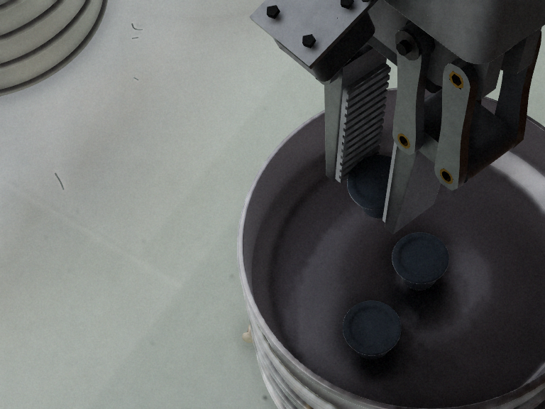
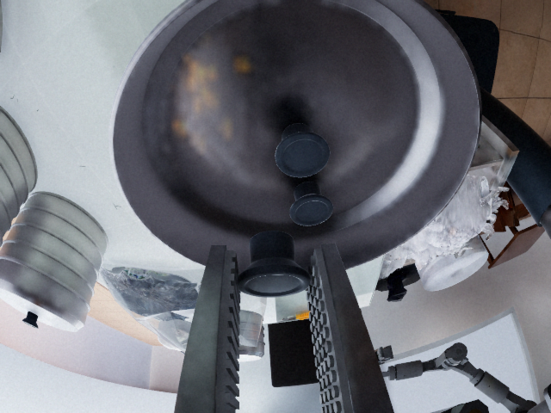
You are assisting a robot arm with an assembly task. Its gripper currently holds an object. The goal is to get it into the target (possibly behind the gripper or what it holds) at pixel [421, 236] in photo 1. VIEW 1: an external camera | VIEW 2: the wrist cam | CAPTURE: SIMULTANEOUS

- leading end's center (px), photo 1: (380, 201)
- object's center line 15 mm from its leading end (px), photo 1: (378, 183)
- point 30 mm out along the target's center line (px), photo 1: (425, 199)
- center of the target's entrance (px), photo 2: (312, 190)
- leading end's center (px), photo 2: (271, 242)
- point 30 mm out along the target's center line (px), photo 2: (328, 257)
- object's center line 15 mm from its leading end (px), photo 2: (273, 281)
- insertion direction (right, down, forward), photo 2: [-0.07, -0.74, 0.67]
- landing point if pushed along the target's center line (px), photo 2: (269, 206)
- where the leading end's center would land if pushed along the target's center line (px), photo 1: (379, 223)

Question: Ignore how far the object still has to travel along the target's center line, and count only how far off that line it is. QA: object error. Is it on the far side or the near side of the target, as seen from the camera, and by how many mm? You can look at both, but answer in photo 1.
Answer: Far side, 5 mm

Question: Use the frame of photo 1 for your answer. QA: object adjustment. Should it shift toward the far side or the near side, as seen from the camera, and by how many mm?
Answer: Near side, 5 mm

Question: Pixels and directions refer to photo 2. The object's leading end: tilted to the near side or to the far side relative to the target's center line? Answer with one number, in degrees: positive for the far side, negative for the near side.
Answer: -4

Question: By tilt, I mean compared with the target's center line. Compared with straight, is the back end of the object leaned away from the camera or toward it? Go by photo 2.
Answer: Away from the camera
